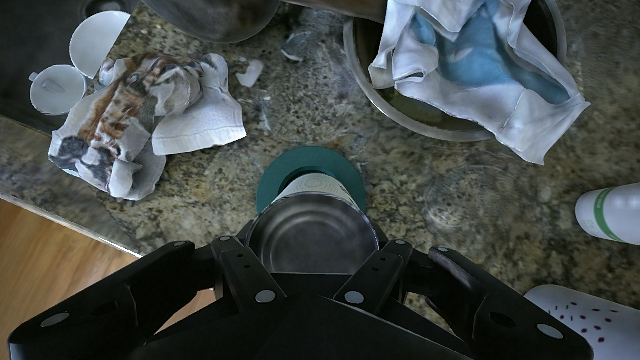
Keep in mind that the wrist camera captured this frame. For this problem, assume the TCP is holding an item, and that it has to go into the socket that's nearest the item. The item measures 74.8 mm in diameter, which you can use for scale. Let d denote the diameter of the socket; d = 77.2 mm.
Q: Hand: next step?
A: Swing the item's tail end 15° up in the image, pivoting on its lower end. Move the item 5.8 mm left and 10.7 mm up in the image. Then slide it straight in.
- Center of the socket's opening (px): [310, 198]
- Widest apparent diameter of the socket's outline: 68 px
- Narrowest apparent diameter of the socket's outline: 67 px
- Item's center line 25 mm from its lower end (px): [315, 215]
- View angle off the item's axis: 14°
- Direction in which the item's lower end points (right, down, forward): [0.00, -0.12, 0.99]
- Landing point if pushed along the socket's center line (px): [315, 208]
